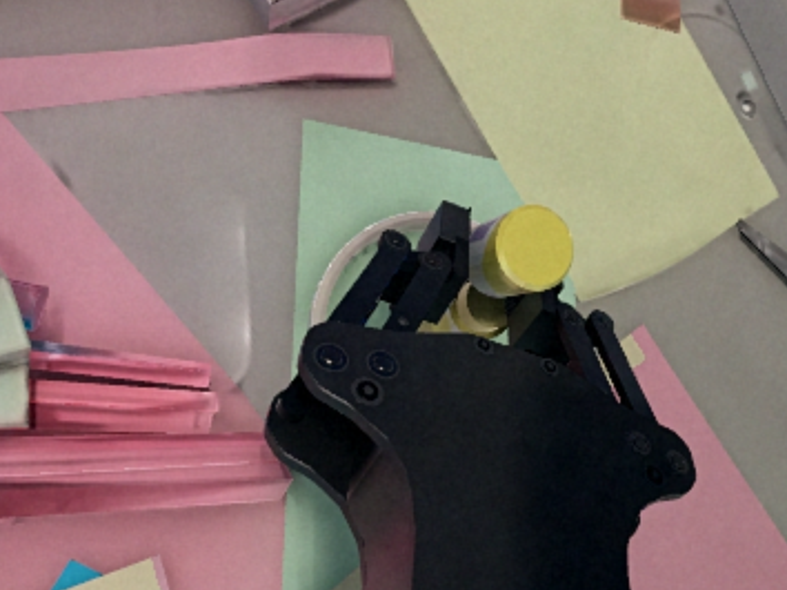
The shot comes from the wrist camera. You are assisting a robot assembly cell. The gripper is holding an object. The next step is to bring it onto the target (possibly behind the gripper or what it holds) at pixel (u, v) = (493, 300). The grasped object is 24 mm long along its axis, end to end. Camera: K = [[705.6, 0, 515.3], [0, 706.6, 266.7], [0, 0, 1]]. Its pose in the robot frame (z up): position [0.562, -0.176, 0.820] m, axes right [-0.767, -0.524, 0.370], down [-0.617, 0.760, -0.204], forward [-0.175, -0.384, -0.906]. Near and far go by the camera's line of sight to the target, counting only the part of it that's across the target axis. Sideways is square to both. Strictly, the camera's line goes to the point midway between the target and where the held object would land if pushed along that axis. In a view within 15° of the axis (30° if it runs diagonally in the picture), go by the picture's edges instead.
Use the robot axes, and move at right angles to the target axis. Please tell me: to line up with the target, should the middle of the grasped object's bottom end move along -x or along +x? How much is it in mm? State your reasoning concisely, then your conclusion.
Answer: Move toward the bottom of the picture ≈ 9.5 mm, along [-0.91, 0.42, 0.00]
Move to the far side ≈ -0.3 mm, along [-0.42, -0.91, 0.00]
x: 9.5 × -0.91 + -0.3 × -0.42 = -8.5 mm
So: -x, 8.5 mm
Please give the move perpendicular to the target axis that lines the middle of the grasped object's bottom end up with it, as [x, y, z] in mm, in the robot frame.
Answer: [-8.5, 4.2, 0.0]
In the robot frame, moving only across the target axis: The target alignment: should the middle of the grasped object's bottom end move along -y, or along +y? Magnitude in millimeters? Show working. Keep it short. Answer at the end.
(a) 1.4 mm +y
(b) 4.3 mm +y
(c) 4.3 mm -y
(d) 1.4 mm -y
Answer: Move toward the bottom of the picture ≈ 9.5 mm, along [-0.91, 0.42, 0.00]
Move to the far side ≈ -0.3 mm, along [-0.42, -0.91, 0.00]
y: 9.5 × 0.42 + -0.3 × -0.91 = 4.3 mm
So: b
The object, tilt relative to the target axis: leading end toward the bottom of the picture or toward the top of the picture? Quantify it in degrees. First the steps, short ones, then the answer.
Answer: Leading end at [498, 258]
20 mm back along its center line: [530, 248]
If it were straight, that would be at [526, 240]
The difference has a component of 8.8 px toward the bottom of the picture
At about 4.14 px/mm, that's 8.8 / 4.14 = 2.1 mm
Its rear end leans asin(2.1 / 20) = 6° that way, so its leading end points toward the top of the picture
So: up, 6°
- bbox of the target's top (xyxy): [466, 272, 519, 328]
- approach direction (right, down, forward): [-0.37, 0.20, 0.91]
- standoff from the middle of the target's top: 16.5 mm
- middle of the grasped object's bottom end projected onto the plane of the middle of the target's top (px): [478, 271]
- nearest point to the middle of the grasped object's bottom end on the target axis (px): [514, 290]
